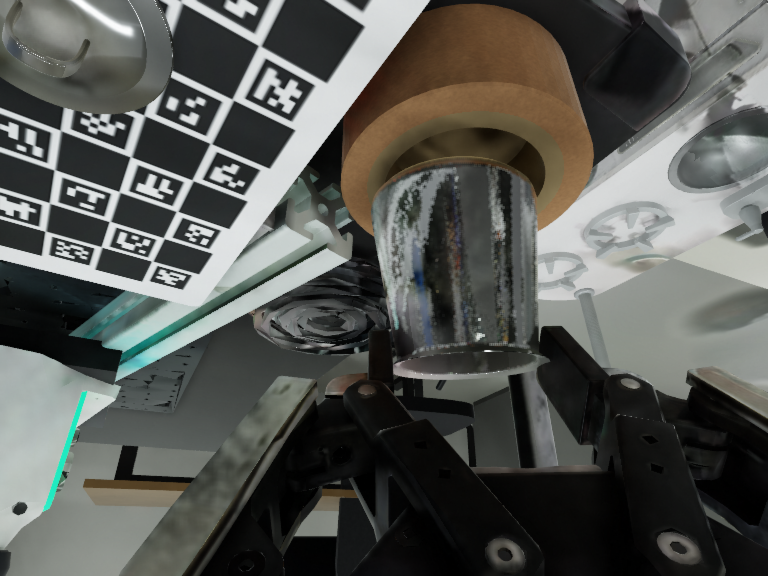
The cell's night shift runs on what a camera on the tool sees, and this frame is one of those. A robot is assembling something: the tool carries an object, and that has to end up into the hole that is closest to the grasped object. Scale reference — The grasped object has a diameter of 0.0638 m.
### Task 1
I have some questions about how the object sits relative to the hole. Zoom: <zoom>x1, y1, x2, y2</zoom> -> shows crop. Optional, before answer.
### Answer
<zoom>180, 0, 650, 470</zoom>
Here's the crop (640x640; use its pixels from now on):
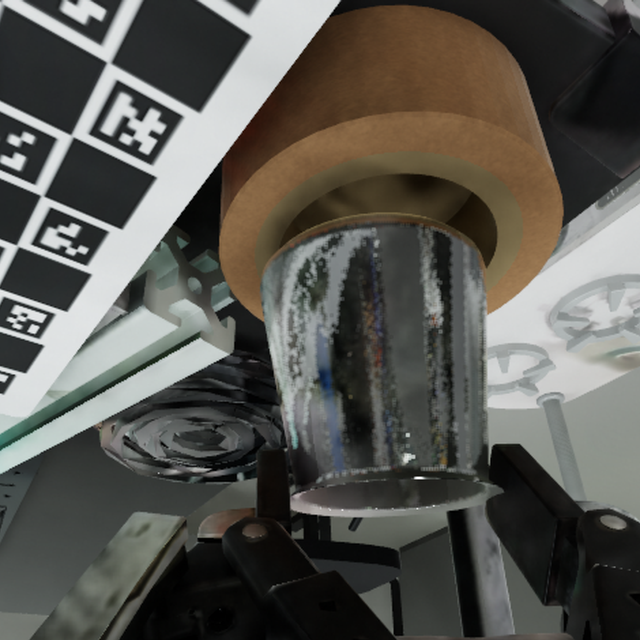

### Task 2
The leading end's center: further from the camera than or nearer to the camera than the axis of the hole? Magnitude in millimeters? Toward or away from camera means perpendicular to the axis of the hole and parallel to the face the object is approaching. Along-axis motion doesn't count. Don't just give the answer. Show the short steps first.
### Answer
Leading end at [368, 268], hole at [385, 257]
Gap along the axis ≈ 6.9 mm
Pushed straight in, it lands at [366, 249]
Its miss has a component of 10.3 px nearer to the camera
Scale that way ≈ 2.23 px/mm
Offset = 10.3 / 2.23 = 4.6 mm
Answer: Nearer, 4.6 mm

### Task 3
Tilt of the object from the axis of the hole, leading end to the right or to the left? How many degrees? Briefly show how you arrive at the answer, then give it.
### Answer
Leading end at [368, 268]
50 mm back along its center line: [380, 433]
If it were straight, that would be at [384, 421]
The difference has a component of 5.3 px to the left
At about 3.91 px/mm, that's 5.3 / 3.91 = 1.4 mm
Its back end leans asin(1.4 / 50) = 2° that way, so its leading end points to the right
Answer: Right, 2 deg

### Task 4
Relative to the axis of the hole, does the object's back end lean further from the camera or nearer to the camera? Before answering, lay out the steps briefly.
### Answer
Leading end at [368, 268]
50 mm back along its center line: [380, 433]
If it were straight, that would be at [384, 421]
The difference has a component of 14.1 px further from the camera
At about 1.69 px/mm, that's 14.1 / 1.69 = 8.3 mm
Its back end leans asin(8.3 / 50) = 10° that way, so its leading end points nearer to the camera
Answer: Further

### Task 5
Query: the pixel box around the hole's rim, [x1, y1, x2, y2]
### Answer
[278, 173, 497, 320]

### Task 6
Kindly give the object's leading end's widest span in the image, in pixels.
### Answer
204 px

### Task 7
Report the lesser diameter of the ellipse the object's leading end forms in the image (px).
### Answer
103 px

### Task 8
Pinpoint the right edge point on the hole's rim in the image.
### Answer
[497, 241]

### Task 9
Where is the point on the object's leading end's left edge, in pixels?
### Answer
[270, 279]

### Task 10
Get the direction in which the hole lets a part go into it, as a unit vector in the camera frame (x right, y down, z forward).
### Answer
[-0.01, -0.87, 0.49]

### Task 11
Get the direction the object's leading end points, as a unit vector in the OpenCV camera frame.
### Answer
[-0.02, -0.94, 0.34]

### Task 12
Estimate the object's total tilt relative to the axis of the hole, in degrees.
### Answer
10 deg
